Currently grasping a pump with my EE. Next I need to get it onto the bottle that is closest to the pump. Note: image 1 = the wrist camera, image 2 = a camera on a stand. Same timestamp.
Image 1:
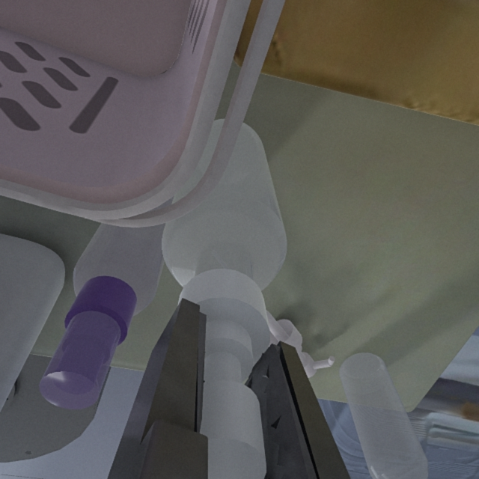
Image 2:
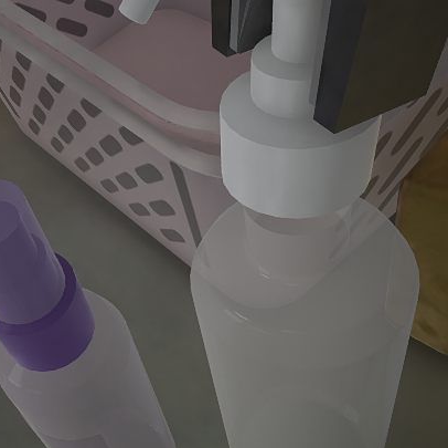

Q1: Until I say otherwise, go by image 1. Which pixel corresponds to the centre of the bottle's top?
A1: (224, 269)
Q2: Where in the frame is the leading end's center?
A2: (221, 305)
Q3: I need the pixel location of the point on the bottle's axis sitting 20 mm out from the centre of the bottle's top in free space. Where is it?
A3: (223, 308)
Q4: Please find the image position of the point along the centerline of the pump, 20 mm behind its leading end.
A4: (219, 353)
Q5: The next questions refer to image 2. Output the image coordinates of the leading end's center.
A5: (293, 171)
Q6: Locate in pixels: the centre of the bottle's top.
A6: (297, 237)
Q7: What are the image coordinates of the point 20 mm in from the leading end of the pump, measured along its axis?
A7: (296, 78)
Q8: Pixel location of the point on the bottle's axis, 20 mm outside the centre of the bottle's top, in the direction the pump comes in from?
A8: (295, 171)
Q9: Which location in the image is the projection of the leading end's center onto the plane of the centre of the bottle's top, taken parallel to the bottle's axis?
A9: (295, 235)
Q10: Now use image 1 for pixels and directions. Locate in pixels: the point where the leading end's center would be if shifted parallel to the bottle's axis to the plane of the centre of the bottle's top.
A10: (222, 267)
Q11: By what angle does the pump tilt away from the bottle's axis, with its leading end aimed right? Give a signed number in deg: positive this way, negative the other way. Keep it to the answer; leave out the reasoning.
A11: 1
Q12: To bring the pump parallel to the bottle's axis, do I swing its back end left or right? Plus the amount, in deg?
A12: right, 1°
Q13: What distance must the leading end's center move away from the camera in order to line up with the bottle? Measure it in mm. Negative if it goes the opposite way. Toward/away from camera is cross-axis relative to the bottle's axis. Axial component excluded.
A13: 0.5
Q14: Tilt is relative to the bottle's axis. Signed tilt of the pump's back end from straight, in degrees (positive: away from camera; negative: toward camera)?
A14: -6°
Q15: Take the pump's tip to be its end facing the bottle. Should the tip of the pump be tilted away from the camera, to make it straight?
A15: No
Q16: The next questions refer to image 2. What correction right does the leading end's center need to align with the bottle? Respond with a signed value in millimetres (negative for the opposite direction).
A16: 0.3
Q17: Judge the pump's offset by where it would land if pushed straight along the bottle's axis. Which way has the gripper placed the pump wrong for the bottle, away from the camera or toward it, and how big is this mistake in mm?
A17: Away from the camera, 0.7 mm.
